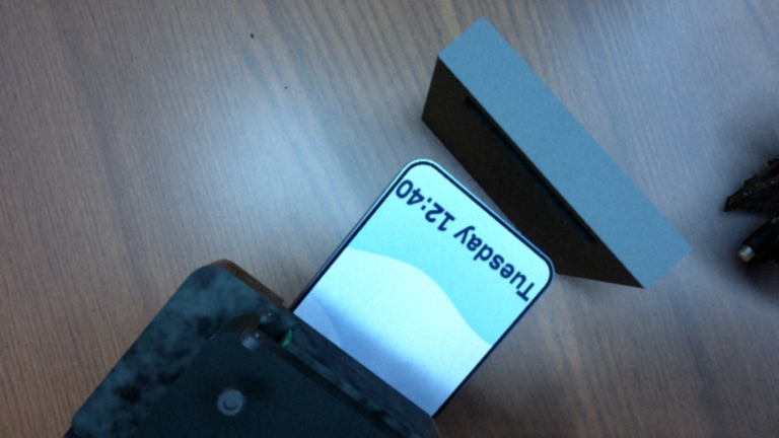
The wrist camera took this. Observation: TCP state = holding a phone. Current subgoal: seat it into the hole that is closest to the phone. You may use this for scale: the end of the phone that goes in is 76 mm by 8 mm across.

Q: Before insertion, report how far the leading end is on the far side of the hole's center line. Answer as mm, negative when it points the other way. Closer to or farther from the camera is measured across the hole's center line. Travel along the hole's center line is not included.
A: -0.3
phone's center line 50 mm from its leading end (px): (411, 305)
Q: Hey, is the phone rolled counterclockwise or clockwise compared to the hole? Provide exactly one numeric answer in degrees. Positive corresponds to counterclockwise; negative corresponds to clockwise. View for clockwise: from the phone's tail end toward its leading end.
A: -9
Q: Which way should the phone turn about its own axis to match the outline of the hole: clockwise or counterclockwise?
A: counterclockwise
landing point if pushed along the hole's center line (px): (532, 174)
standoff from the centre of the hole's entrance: 21.9 mm
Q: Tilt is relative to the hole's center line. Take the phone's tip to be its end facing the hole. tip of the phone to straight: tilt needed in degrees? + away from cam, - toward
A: +7°
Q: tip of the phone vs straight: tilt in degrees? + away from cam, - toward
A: -7°
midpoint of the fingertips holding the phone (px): (335, 393)
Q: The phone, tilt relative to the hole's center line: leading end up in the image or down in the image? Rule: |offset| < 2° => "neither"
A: up
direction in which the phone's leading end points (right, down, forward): [0.64, -0.77, -0.06]
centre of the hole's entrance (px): (528, 170)
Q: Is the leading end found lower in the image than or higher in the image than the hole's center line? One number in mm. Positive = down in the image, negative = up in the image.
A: 2.1
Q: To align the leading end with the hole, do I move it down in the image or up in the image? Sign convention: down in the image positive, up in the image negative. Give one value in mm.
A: -2.1
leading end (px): (491, 210)
